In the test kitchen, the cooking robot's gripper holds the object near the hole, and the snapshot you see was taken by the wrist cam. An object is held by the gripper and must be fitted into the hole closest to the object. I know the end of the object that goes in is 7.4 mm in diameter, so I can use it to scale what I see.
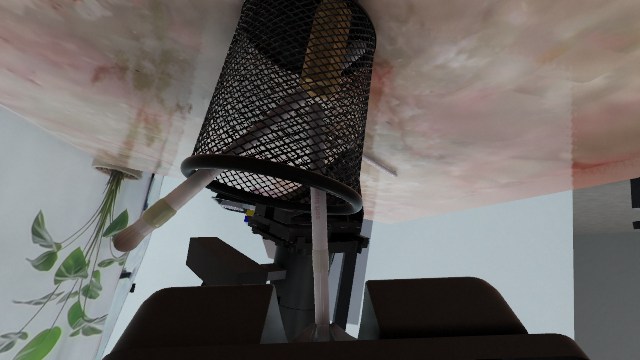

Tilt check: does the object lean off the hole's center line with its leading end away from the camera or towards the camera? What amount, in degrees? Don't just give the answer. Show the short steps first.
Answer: If it were straight, the object would be seen about 63° from end-on
It's seen about 77° from end-on
Its back end leans 77 - 63 = 14° away from the camera, so its leading end points towards the camera
Answer: 14° towards

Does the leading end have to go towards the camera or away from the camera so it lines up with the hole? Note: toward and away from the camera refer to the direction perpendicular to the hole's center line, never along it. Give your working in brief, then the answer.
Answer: Leading end at (315, 104), hole at (317, 89)
Gap along the axis ≈ 6.9 mm
Pushed straight in, it lands at (318, 91)
Its miss has a component of 1.9 px away from the camera
Scale that way ≈ 1.08 px/mm
Offset = 1.9 / 1.08 = 1.8 mm
Answer: Towards

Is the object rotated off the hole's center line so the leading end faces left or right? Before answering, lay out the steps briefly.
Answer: Leading end at (315, 104)
50 mm back along its center line: (319, 210)
If it were straight, that would be at (293, 208)
The difference has a component of 26.1 px right
At about 2.22 px/mm, that's 26.1 / 2.22 = 11.8 mm
Its back end leans asin(11.8 / 50) = 14° that way, so its leading end points left
Answer: Left

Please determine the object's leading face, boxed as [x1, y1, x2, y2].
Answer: [309, 102, 321, 105]

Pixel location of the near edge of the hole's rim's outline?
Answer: (318, 84)

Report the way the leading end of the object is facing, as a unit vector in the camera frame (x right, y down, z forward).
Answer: [-0.03, -1.00, -0.02]

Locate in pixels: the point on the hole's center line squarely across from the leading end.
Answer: (315, 102)
